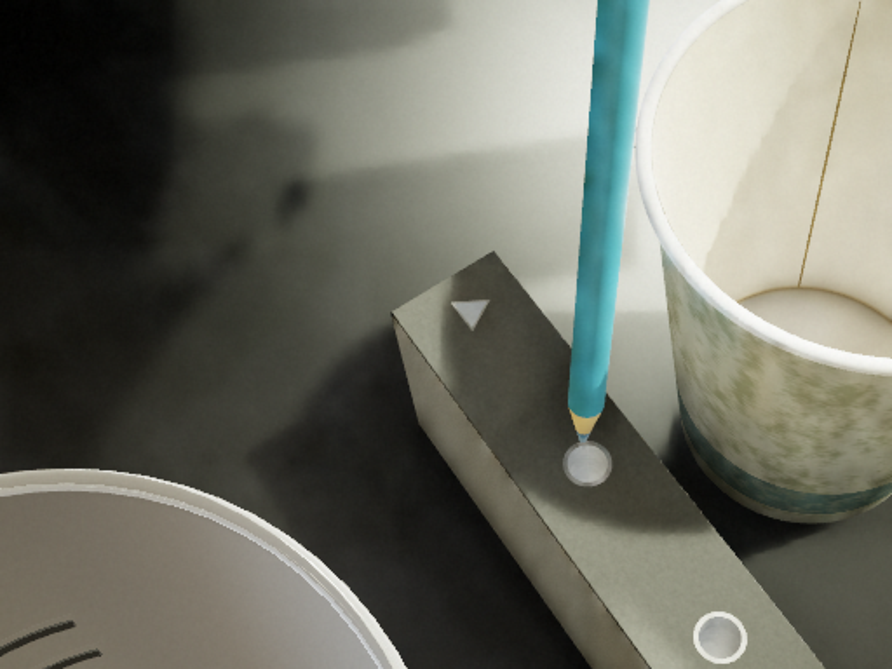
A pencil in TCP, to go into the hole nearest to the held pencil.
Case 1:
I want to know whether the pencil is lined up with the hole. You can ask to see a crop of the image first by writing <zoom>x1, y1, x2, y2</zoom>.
<zoom>480, 340, 660, 520</zoom>
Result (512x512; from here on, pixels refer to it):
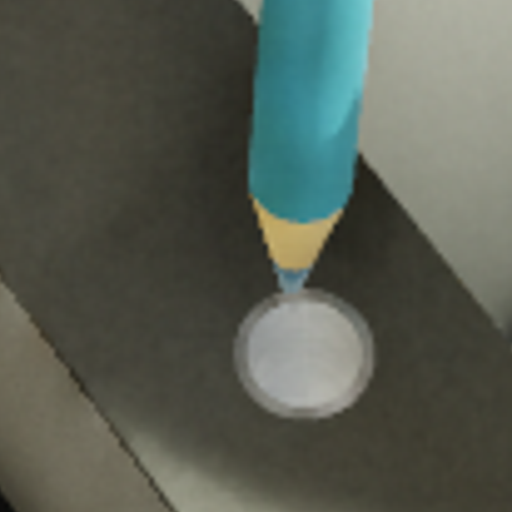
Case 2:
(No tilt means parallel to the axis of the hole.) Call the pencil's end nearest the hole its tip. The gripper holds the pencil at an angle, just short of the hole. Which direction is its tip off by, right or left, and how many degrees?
Left, 3 degrees
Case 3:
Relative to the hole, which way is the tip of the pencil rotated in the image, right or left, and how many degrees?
Left, 3 degrees
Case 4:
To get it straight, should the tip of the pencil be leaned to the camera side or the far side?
Lean it 8° to the far side.
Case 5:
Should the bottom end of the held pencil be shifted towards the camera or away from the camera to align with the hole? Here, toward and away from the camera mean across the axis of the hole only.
towards
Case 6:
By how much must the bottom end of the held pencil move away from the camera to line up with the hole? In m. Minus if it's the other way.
-0.0039
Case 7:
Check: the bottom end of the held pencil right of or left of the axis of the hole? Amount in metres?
left, 0.0010 m
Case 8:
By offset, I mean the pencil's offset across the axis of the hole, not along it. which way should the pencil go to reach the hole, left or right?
right
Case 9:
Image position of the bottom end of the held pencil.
x=290, y=289
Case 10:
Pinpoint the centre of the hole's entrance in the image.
x=304, y=353
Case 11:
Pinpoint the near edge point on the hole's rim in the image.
x=304, y=406
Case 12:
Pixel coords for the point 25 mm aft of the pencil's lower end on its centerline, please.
x=308, y=94
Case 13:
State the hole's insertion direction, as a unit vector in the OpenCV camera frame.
[0.09, 0.46, 0.88]
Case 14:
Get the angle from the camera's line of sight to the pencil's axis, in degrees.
31 degrees
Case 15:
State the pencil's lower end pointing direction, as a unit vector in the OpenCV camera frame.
[0.03, 0.58, 0.82]
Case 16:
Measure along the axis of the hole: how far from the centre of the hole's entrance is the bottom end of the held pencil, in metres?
0.0024 m
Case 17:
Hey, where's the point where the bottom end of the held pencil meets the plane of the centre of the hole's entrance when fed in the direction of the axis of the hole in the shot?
x=290, y=302
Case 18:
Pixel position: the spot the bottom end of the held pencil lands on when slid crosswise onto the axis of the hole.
x=304, y=340
